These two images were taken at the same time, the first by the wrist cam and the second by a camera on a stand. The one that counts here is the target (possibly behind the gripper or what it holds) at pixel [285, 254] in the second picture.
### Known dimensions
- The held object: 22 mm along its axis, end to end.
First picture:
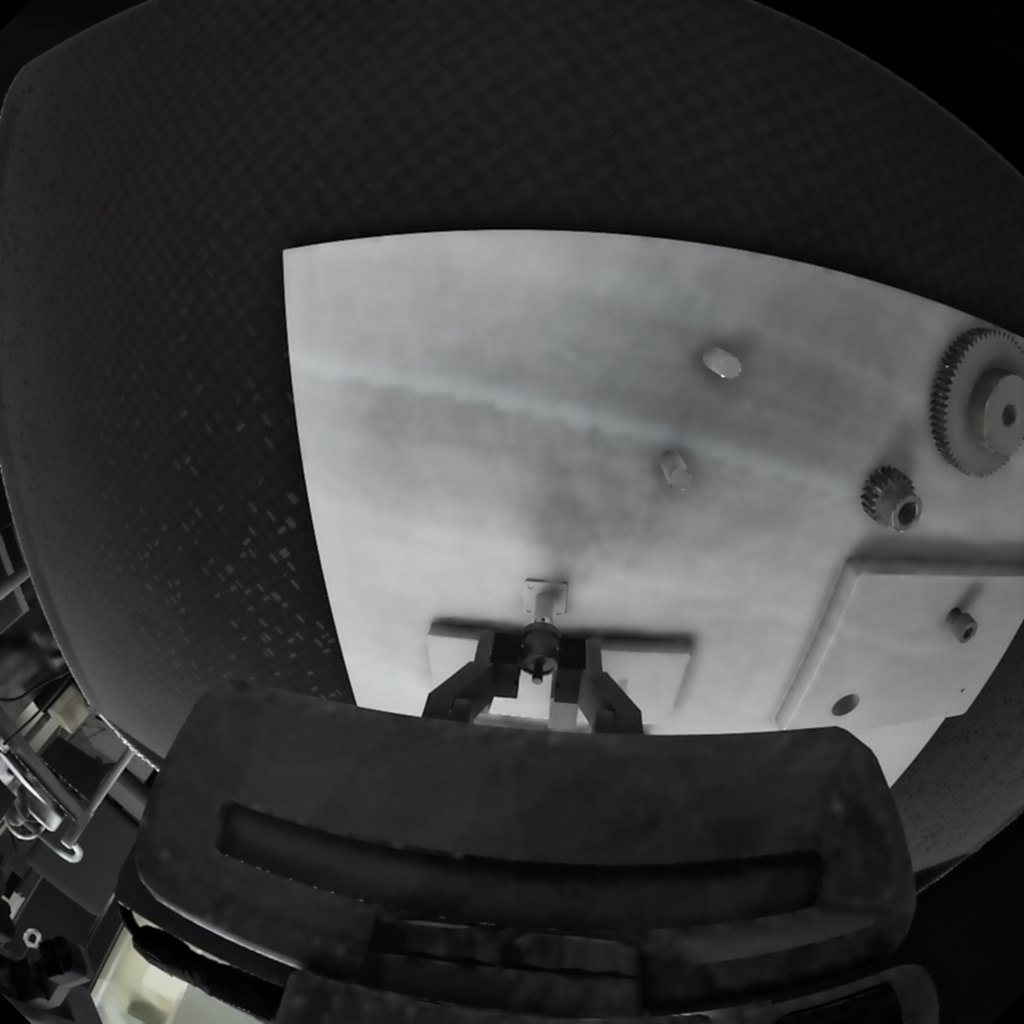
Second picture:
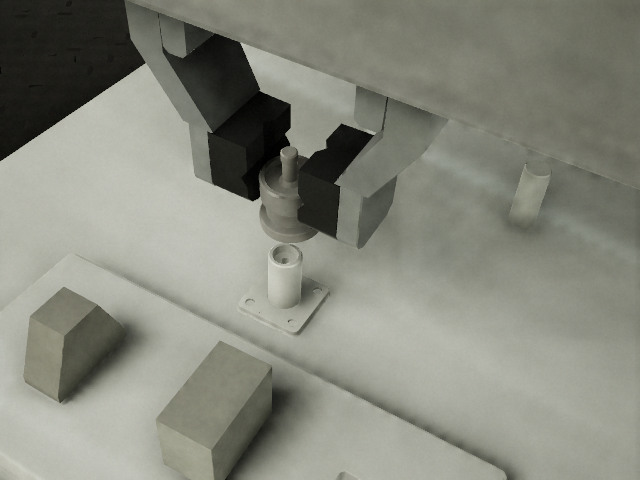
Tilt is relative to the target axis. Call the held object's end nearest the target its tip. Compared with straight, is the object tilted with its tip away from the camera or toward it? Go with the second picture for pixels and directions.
It's tilted with its tip away from the camera.

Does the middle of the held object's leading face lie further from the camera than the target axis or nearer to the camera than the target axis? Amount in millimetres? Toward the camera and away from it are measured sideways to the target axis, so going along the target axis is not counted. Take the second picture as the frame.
2.0 mm further

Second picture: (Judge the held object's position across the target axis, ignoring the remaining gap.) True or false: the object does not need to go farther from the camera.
True

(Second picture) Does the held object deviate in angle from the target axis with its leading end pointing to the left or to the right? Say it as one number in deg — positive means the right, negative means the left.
+3
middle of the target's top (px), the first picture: (542, 622)
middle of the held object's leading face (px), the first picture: (541, 634)
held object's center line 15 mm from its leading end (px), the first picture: (538, 666)
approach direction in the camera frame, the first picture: [0.12, -0.44, 0.89]
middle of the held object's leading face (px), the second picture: (291, 219)
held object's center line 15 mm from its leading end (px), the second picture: (290, 174)
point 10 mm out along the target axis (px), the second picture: (286, 224)
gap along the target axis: 9.6 mm
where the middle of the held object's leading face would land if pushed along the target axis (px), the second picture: (290, 248)
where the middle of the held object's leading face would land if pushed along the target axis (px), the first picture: (543, 618)
